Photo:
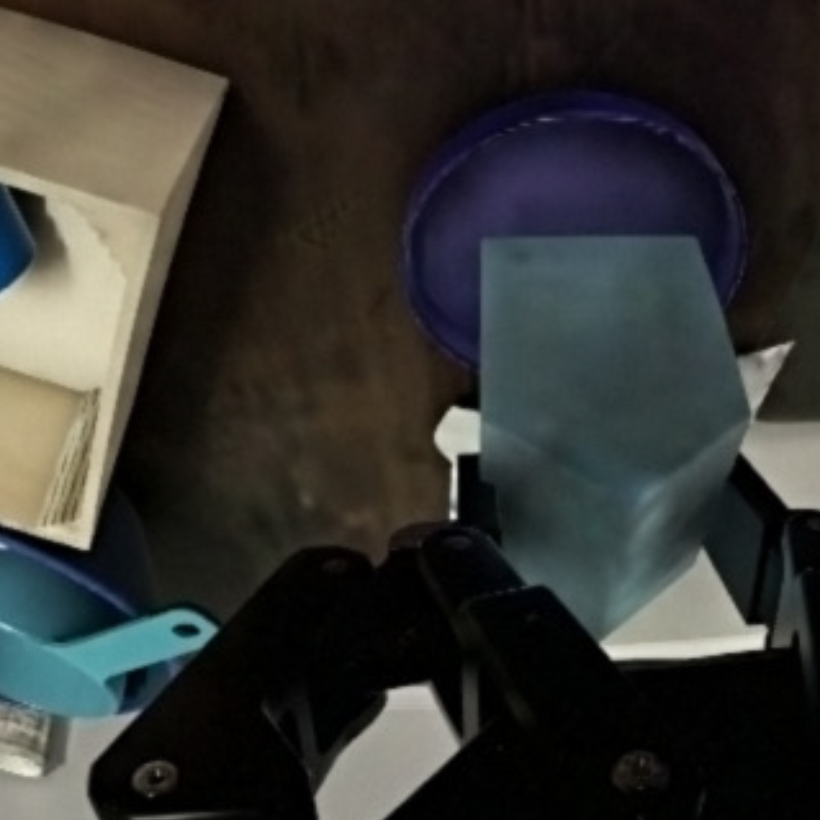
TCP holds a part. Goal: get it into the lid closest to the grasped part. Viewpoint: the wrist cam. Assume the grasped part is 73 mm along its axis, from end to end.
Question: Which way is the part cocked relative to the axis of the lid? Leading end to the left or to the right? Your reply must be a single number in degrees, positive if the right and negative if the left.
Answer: 0

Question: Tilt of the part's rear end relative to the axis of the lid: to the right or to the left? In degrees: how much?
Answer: 0°

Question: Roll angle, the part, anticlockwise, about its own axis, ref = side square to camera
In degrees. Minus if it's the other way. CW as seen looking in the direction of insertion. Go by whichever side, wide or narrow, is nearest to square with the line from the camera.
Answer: -13

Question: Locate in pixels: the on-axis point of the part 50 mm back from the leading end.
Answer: (609, 485)

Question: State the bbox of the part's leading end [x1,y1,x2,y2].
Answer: [480, 233, 696, 391]

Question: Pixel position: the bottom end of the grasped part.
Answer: (581, 318)

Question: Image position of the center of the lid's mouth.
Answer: (577, 270)

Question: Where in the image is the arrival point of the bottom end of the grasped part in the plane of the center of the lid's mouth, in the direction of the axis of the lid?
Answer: (569, 257)

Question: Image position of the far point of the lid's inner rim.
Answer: (598, 383)

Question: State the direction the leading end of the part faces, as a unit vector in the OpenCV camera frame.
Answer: [-0.03, -0.76, 0.65]

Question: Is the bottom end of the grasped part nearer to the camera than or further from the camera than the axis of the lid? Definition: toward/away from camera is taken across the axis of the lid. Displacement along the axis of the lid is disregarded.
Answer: Nearer

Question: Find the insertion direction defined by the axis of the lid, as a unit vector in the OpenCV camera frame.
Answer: [-0.03, -0.76, 0.65]
